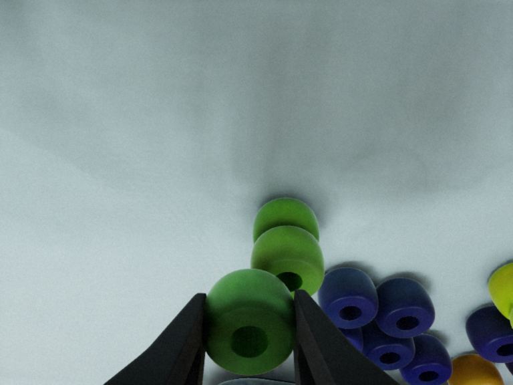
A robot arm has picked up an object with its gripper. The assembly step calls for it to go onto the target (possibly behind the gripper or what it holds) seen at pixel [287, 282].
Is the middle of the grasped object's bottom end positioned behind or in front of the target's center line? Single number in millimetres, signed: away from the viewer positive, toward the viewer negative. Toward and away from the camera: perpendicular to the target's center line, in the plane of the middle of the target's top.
-7.5

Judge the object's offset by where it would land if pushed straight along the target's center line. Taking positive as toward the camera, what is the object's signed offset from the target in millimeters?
+7.5 mm

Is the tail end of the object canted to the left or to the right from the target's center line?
right

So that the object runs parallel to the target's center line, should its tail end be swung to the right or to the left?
left

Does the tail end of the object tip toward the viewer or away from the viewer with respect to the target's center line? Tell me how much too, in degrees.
15.0 deg toward

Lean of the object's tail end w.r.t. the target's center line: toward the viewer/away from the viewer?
toward
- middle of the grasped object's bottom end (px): (249, 301)
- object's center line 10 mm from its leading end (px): (249, 321)
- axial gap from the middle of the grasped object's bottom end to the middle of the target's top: 15.1 mm
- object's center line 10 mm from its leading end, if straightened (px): (247, 328)
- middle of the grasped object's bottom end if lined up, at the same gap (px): (289, 317)
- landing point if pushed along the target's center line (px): (251, 267)
